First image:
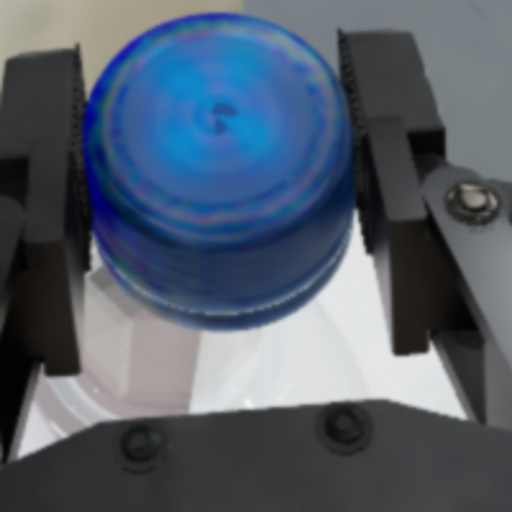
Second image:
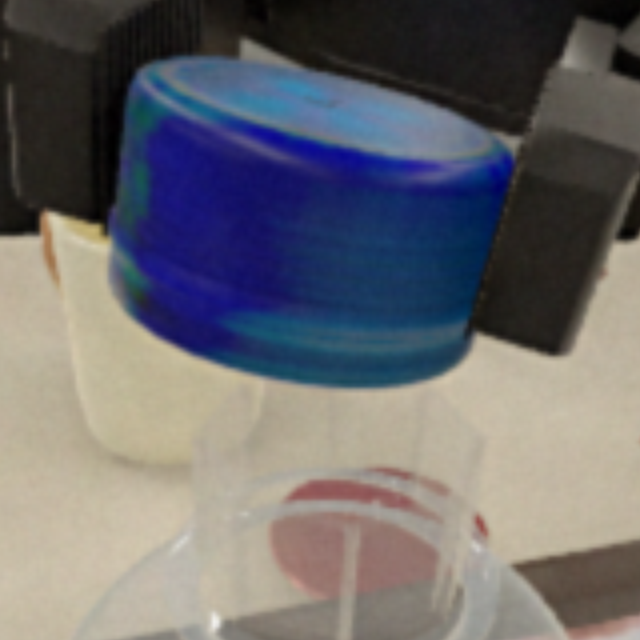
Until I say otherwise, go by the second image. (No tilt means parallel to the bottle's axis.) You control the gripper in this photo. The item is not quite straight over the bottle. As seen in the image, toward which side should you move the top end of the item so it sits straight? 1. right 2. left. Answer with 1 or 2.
2
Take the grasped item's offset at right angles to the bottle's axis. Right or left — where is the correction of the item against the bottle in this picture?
Right
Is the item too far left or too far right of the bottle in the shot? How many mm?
Left, 4.5 mm
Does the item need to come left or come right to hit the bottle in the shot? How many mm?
Right, 4.5 mm
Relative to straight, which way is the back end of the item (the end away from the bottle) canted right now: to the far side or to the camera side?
Far side
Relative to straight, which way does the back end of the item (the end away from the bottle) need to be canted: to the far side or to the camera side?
Camera side
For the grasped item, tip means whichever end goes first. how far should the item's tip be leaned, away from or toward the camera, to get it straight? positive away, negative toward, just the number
+4°
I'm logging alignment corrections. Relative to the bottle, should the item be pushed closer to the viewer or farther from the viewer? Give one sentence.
It should be pushed closer to the viewer.
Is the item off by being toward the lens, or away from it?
Away from the lens, 4.7 mm.
